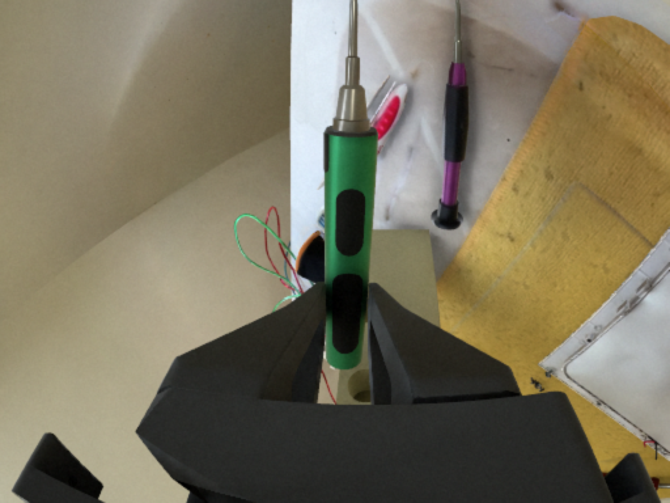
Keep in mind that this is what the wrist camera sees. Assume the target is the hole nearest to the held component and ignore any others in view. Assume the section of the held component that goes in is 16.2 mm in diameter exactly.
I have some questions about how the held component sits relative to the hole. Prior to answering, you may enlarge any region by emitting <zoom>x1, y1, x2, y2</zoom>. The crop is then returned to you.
<zoom>250, 220, 460, 430</zoom>
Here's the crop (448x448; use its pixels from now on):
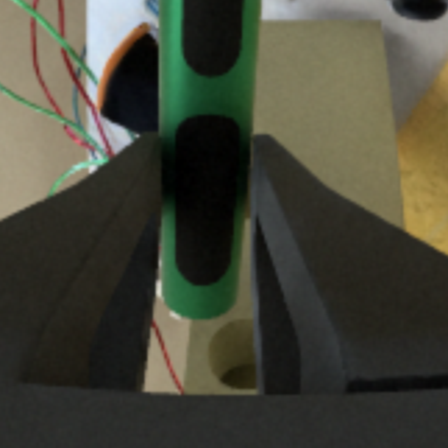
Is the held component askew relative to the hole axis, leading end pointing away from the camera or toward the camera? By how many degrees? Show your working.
If it were straight, the held component would be seen about 27° from end-on
It's seen about 41° from end-on
Its rear end leans 41 - 27 = 14° away from the camera, so its leading end points toward the camera
Final answer: toward, 14 degrees
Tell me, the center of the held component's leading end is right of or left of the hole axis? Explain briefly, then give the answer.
Leading end at [199, 292], hole at [246, 353]
Gap along the axis ≈ 29.7 mm
Pushed straight in, it lands at [209, 347]
Its miss has a component of 35.3 px left
Scale that way ≈ 4.17 px/mm
Offset = 35.3 / 4.17 = 8.5 mm
Final answer: left
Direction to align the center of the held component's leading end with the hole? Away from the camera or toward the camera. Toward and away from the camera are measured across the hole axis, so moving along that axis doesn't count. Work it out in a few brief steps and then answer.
Leading end at [199, 292], hole at [246, 353]
Gap along the axis ≈ 29.7 mm
Pushed straight in, it lands at [209, 347]
Its miss has a component of 11.0 px away from the camera
Scale that way ≈ 3.78 px/mm
Offset = 11.0 / 3.78 = 2.9 mm
Final answer: toward
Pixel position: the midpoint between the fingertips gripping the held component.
[206, 165]
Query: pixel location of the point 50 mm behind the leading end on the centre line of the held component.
[207, 88]
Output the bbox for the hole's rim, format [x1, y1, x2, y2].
[207, 318, 284, 389]
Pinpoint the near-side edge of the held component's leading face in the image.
[204, 322]
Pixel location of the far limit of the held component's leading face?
[195, 264]
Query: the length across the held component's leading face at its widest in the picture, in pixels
78 px
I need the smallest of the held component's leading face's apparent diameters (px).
58 px
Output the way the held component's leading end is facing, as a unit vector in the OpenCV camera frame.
[-0.01, 0.86, 0.52]
